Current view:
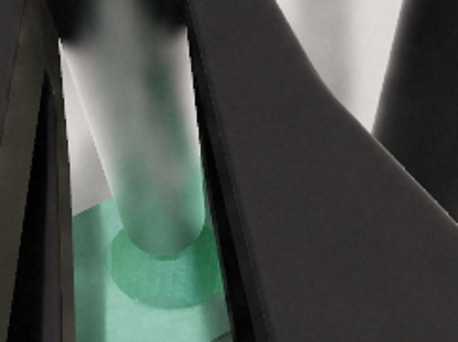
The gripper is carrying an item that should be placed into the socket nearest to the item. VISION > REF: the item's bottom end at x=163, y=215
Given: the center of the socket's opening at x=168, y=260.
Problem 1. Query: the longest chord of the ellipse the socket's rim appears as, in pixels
122
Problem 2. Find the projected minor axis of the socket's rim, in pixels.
95
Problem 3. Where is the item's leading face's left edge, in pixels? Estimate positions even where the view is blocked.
x=121, y=212
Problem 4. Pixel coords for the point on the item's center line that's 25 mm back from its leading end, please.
x=153, y=169
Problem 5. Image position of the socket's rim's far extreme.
x=172, y=213
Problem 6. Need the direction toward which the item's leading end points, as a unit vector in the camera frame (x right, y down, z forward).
[0.04, 0.35, 0.94]
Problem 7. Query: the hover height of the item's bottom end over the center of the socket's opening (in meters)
0.0036
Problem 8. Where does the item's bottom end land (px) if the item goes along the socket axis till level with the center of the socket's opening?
x=162, y=231
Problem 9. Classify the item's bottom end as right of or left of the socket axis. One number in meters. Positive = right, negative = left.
-0.0014
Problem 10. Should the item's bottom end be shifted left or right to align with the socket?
Right
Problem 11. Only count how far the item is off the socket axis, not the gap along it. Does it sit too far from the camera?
Yes.
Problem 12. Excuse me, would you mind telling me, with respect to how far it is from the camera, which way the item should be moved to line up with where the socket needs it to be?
Nearer the camera
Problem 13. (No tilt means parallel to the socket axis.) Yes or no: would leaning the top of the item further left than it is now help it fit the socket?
no
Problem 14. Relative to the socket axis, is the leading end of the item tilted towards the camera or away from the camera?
Away
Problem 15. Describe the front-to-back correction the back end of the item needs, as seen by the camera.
Leaning away from the camera
